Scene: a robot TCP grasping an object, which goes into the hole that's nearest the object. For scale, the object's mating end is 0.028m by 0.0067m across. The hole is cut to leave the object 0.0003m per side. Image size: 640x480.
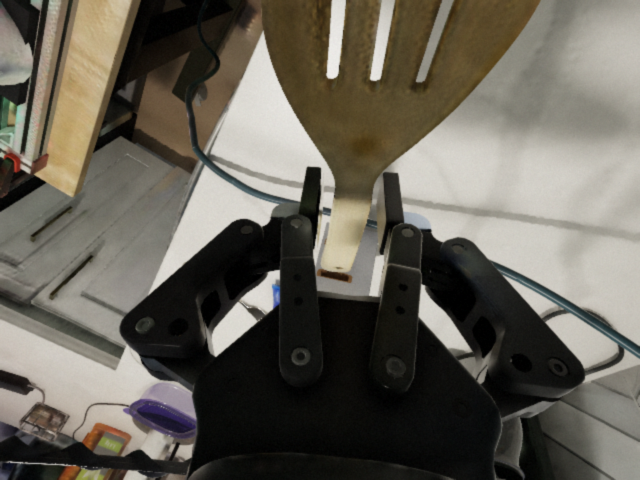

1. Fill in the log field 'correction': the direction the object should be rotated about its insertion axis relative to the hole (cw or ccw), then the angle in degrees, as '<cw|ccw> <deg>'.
cw 7
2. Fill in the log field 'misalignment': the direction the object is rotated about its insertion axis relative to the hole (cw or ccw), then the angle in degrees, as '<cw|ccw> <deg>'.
ccw 7
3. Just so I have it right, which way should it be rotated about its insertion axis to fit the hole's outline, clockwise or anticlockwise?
Clockwise
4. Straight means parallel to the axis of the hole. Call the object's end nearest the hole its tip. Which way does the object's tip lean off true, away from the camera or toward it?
Away
